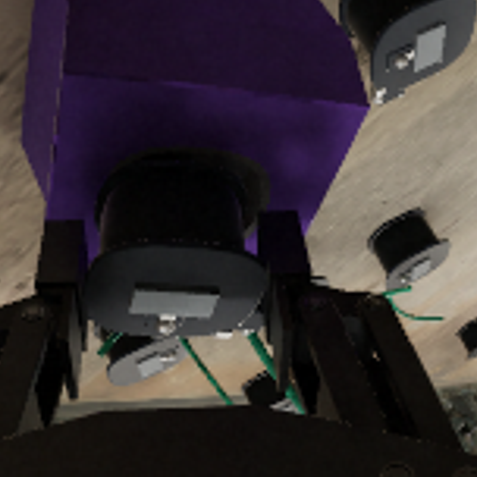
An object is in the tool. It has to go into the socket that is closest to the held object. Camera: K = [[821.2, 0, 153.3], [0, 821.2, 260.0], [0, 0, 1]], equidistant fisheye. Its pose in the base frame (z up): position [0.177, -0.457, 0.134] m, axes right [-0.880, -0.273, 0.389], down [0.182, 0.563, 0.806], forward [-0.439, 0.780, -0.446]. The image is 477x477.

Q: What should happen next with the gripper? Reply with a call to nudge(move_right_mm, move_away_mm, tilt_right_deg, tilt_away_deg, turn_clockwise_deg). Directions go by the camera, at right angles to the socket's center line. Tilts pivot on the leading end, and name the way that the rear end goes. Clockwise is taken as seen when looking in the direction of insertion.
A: nudge(3.2, 2.0, 0, -3, 0)
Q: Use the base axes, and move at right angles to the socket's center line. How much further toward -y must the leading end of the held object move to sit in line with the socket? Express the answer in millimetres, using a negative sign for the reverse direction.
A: -0.9
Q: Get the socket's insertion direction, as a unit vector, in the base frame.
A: [-0.38, 0.00, -0.92]
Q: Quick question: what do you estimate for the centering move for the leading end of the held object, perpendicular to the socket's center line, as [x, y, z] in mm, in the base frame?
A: [-3.4, 0.9, 1.4]
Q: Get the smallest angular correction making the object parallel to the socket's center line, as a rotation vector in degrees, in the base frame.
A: [3, 1, -1]
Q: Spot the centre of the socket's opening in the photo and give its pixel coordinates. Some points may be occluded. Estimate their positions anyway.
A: [184, 204]
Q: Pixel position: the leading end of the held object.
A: [170, 206]
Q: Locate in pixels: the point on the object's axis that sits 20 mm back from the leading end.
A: [172, 289]
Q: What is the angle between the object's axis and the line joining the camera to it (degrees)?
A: 54
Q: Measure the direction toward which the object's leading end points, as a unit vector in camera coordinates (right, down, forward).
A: [-0.02, -0.85, 0.53]
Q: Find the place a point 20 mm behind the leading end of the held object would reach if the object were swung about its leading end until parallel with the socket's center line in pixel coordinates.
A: [173, 286]
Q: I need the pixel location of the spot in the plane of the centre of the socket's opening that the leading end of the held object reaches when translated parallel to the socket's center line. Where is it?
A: [169, 199]
